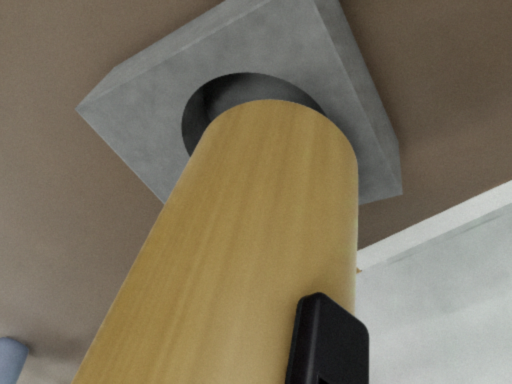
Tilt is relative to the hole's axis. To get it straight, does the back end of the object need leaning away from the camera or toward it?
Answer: Away from the camera
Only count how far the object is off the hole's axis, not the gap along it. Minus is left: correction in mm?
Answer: -14 mm
